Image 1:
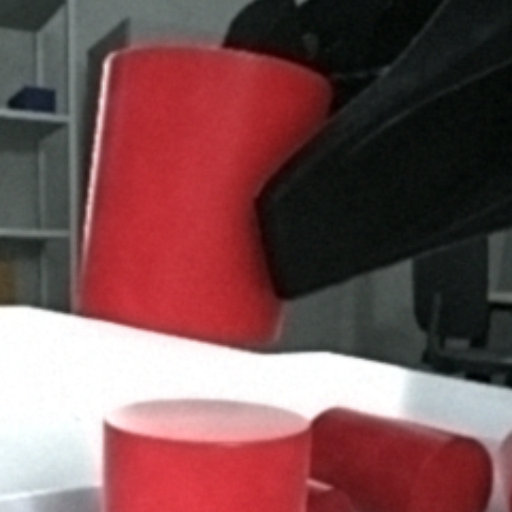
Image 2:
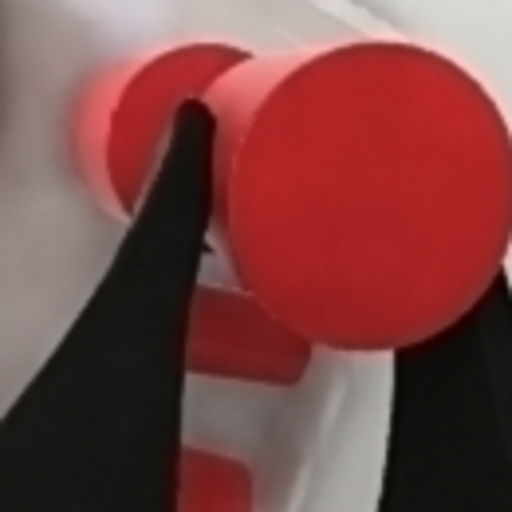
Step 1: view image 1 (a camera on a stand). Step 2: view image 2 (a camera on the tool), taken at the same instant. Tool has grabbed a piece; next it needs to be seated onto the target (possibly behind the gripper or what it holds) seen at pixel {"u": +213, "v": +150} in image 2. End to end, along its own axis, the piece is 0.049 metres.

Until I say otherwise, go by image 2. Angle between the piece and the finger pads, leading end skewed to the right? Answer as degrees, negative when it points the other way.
1
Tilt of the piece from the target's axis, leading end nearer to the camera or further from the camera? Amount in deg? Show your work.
If it were straight, the piece would be seen about 24° from end-on
It's seen about 16° from end-on
Its tail end leans 24 - 16 = 8° nearer to the camera, so its leading end points further from the camera
Answer: 8 degrees further
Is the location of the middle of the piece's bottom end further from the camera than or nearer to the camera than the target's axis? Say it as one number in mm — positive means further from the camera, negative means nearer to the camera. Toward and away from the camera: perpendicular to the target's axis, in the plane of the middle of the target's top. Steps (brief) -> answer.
Image 2: leading end at (293,166), target at (213,150)
Image 1: leading end at (176,322), target at (204,416)
Let g be the gap along the axis, d the offset away from image 2's camera, and s the offset downward in image 2
s ≈ 0.6 mm
In image 2 it looks 15.9 mm out along the axis: 0.31 g + 0.95 d - 0.01 s = 15.9
In image 1 it looks 20.7 mm out along the axis: 0.98 g + 0.14 d + 0.16 s = 20.7
Solving: g = 19.5 mm, d = 10.4 mm
Answer: 10.4
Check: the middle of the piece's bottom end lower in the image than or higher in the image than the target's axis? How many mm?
0.6 mm lower
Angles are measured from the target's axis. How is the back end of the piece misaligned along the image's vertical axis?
Tilted down
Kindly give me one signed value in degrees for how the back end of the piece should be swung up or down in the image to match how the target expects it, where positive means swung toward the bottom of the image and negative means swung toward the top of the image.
-3°
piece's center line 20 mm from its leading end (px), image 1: (192,229)
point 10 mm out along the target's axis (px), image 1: (206,370)
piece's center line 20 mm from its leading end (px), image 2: (322,178)
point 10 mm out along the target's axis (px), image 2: (228,152)
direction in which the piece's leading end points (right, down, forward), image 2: [-0.31, -0.16, 0.94]
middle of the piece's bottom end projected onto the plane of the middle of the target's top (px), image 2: (257,160)
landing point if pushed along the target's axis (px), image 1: (173,408)
